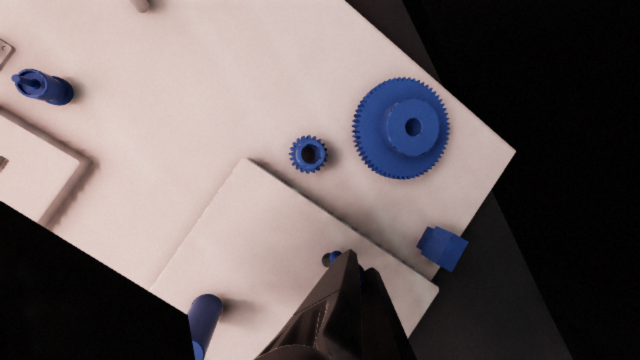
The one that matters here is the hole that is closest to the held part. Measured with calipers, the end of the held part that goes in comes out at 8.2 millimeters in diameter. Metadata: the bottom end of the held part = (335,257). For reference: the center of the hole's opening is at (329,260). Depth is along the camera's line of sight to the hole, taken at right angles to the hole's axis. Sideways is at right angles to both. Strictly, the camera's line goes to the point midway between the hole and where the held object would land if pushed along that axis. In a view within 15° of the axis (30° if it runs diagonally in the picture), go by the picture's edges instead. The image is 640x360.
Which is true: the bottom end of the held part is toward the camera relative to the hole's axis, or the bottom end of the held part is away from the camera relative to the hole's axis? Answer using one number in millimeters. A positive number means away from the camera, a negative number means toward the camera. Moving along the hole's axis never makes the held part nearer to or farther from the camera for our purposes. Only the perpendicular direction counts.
-0.4

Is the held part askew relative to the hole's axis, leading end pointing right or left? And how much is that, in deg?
Hard to tell from this view: probably between 13° left and 25° right. A closer look or another angle would help.

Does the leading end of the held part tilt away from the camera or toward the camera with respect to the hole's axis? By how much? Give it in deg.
Can't tell exactly from this view: somewhere between 12° toward and 27° away. A closer look or another angle would help.

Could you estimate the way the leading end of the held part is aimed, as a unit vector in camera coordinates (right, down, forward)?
[-0.23, -0.04, 0.97]

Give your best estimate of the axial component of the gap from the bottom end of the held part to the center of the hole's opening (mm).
1.5

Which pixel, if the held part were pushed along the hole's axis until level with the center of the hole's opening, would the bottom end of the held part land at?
(335,256)

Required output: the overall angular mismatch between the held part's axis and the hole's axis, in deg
5

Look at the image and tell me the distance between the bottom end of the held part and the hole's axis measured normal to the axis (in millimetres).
4.2
